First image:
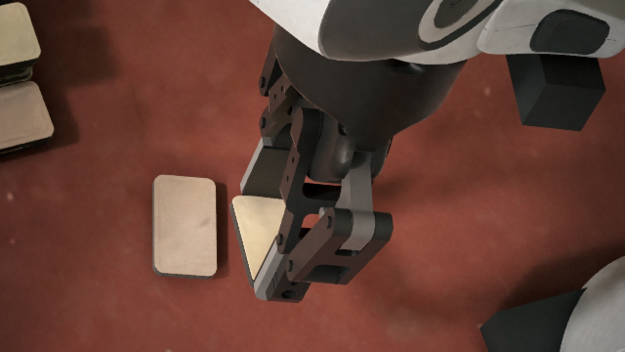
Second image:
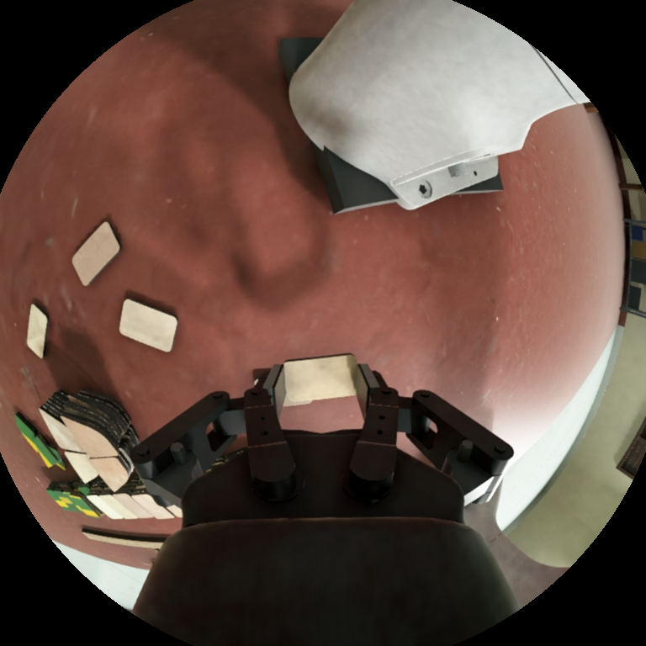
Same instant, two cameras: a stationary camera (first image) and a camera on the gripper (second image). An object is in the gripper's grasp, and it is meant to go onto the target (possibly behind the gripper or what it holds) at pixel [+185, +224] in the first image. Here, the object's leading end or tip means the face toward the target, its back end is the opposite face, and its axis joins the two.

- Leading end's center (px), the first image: x=269, y=246
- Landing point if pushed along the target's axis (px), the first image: x=249, y=272

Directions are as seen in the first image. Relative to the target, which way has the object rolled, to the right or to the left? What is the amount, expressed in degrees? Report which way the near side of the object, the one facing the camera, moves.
7 deg right

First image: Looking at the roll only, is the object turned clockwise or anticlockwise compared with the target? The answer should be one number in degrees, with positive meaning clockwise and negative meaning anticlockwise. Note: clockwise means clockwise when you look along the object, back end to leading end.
-7
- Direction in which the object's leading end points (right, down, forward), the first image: [-0.34, 0.61, 0.72]
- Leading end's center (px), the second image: x=320, y=376

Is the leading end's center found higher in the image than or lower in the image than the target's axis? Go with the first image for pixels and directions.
Lower

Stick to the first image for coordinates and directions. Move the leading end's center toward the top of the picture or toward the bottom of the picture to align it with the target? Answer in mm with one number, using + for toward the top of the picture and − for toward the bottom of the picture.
19.9
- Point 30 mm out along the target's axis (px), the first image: x=201, y=199
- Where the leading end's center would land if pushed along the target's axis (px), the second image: x=309, y=357
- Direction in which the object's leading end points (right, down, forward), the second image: [-0.01, -0.17, 0.99]

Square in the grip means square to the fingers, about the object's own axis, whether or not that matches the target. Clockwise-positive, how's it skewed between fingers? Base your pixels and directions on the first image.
-6°

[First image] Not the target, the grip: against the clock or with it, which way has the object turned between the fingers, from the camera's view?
against
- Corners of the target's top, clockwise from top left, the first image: x=154, y=173, x=216, y=178, x=217, y=277, x=154, y=272
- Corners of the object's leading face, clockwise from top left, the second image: x=281, y=360, x=354, y=351, x=357, y=391, x=288, y=398

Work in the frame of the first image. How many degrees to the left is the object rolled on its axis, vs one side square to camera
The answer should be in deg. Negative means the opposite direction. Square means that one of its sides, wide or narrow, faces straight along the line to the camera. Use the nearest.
-36
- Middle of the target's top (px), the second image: x=284, y=392
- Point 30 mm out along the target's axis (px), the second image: x=290, y=413
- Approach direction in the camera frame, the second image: [-0.28, -0.25, 0.93]

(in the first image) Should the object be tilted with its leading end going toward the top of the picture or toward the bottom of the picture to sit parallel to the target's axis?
Up
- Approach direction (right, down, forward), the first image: [-0.27, 0.38, 0.88]
